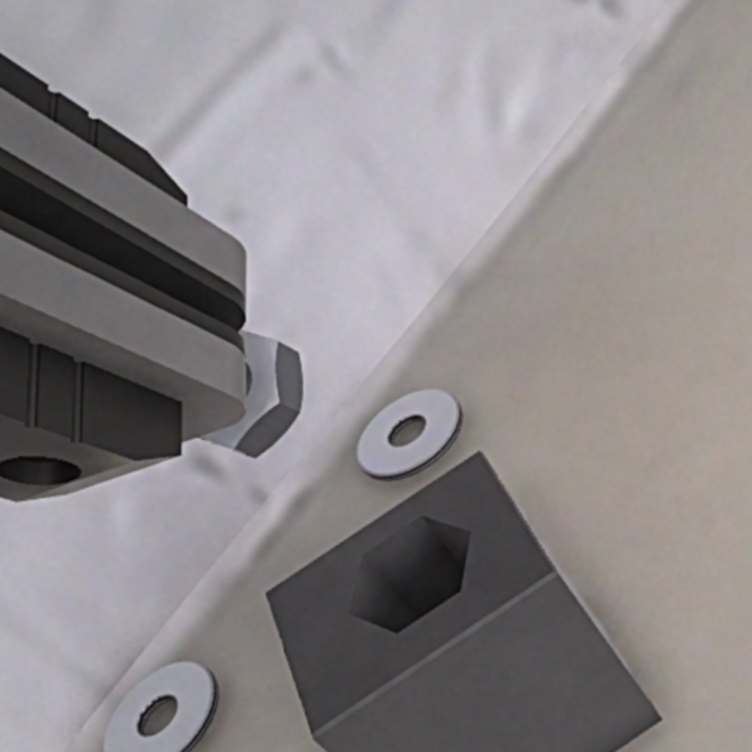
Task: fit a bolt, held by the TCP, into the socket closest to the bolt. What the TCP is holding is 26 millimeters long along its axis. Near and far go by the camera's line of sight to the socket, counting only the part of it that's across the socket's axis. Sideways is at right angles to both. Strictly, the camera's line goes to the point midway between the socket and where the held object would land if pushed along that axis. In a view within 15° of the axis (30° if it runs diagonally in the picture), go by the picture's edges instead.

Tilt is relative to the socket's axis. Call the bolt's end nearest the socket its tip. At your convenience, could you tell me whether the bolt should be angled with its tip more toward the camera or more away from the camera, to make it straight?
Toward
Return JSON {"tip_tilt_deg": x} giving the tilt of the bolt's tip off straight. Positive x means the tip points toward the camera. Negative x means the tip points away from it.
{"tip_tilt_deg": -15.4}
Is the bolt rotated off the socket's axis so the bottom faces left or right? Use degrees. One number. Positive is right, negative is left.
18.3
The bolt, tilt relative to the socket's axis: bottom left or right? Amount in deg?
Right, 18.3°
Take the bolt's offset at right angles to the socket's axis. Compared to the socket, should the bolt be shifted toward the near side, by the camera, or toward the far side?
Toward the near side, 2.0 mm.
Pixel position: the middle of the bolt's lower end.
(259, 400)
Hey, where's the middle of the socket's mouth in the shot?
(409, 572)
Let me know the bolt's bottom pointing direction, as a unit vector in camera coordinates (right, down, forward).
[0.45, 0.25, 0.86]
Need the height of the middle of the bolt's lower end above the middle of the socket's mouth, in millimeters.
28.7 mm
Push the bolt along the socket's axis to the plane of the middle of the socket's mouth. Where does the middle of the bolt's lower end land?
(400, 565)
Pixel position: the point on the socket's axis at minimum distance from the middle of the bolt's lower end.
(268, 405)
